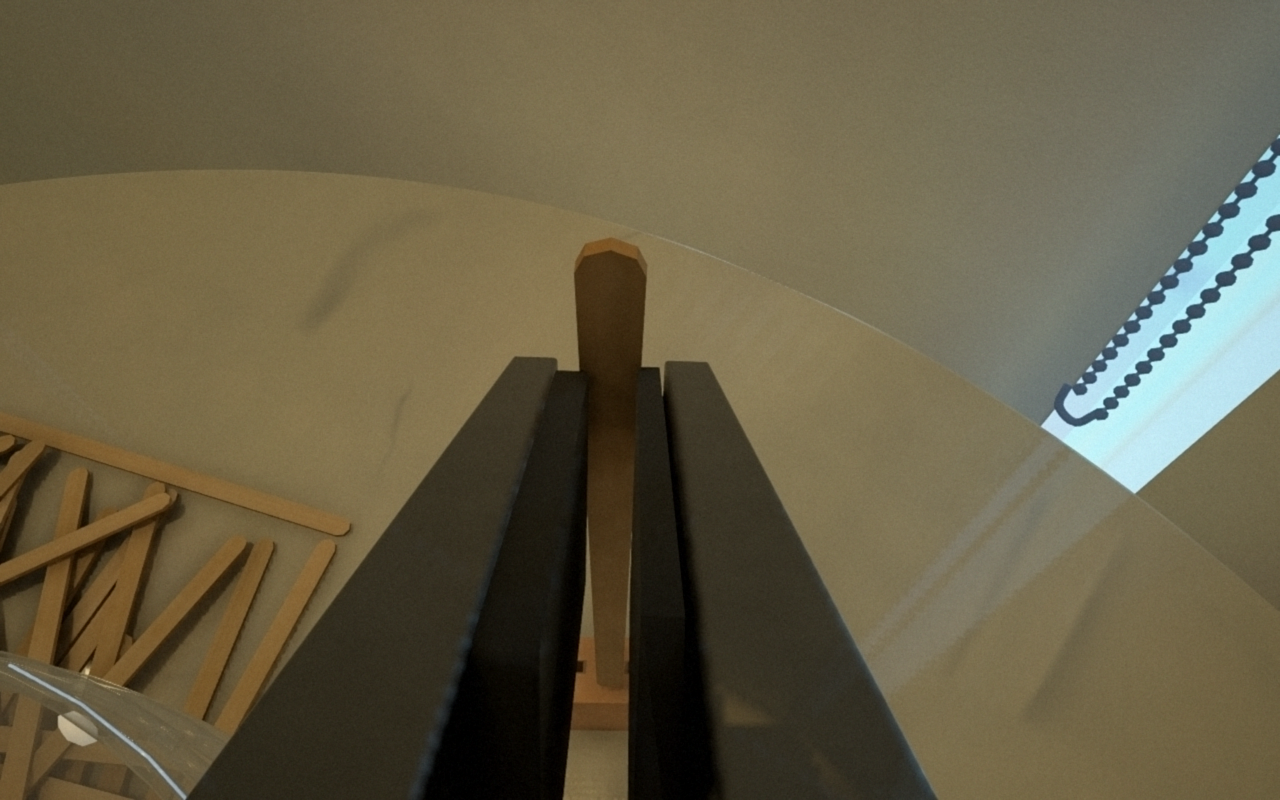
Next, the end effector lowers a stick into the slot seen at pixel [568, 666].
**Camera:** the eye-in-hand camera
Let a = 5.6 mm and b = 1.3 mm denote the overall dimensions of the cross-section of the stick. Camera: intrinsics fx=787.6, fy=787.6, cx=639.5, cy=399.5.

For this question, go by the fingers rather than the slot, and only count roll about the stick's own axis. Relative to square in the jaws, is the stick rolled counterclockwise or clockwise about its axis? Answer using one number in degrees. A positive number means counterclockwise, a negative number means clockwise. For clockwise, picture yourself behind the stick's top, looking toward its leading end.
-2

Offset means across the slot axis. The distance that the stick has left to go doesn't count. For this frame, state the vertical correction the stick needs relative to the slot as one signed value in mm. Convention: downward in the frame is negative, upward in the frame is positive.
+4.4 mm

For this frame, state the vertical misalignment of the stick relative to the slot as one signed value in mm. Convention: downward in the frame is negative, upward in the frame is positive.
-4.4 mm

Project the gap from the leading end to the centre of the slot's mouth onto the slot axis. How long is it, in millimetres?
2.6 mm

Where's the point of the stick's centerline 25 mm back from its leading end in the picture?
(609, 653)

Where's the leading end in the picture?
(609, 684)

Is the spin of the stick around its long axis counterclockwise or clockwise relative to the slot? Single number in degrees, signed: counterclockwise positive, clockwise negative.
-2

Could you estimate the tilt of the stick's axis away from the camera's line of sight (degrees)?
13

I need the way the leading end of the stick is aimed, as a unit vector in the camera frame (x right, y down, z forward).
[-0.03, 0.54, 0.84]

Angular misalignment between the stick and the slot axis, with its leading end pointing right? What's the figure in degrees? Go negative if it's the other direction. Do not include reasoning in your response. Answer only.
-1

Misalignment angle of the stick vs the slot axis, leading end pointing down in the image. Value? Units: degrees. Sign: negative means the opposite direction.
-1
